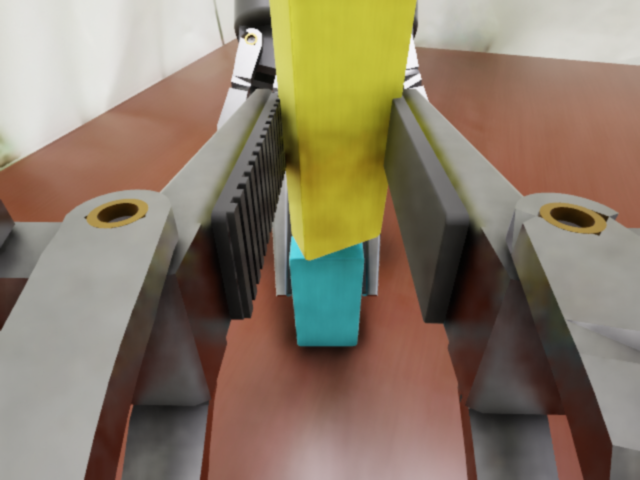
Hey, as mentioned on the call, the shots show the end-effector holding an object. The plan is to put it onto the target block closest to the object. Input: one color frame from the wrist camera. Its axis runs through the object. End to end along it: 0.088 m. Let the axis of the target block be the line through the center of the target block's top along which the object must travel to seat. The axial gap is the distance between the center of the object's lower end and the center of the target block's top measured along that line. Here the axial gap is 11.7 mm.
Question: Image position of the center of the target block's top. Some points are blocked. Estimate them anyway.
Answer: (326, 245)
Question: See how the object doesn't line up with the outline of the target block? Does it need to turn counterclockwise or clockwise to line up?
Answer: clockwise
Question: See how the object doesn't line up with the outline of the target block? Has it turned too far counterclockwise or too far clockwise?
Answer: counterclockwise
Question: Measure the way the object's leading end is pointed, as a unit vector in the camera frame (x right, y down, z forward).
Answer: [0.01, 0.67, 0.74]
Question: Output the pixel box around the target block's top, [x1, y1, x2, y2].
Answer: [288, 232, 364, 259]
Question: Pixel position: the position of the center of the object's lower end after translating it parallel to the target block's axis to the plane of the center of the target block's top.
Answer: (335, 259)
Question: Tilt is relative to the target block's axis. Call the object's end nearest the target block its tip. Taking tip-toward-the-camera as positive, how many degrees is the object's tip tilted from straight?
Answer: -6 degrees
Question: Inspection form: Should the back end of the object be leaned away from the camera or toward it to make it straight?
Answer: The back end should be leaned 6° away from the camera.
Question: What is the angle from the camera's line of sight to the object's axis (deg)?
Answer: 42 degrees
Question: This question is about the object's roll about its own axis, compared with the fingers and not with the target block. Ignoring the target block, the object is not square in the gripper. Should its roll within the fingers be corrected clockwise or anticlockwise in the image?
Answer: Clockwise
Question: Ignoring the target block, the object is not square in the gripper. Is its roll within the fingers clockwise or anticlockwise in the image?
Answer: Anticlockwise
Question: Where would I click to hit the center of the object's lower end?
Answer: (336, 236)
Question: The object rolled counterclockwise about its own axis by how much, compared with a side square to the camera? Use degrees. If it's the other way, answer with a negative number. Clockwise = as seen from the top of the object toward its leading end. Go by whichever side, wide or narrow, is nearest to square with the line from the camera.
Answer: +27
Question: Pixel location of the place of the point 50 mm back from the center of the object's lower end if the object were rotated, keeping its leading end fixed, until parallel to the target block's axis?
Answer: (337, 95)
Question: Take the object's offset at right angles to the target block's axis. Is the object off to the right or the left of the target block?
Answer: It's off to the right.
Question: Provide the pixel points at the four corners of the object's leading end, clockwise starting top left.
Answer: (291, 236), (363, 212), (380, 236), (306, 262)
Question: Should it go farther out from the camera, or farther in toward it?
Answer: Farther out from the camera, 8 mm.
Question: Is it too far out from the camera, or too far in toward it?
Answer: Too far in toward the camera, 8 mm.
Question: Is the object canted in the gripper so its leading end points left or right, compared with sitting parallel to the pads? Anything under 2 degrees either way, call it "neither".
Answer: neither
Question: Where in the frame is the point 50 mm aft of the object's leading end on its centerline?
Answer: (340, 104)
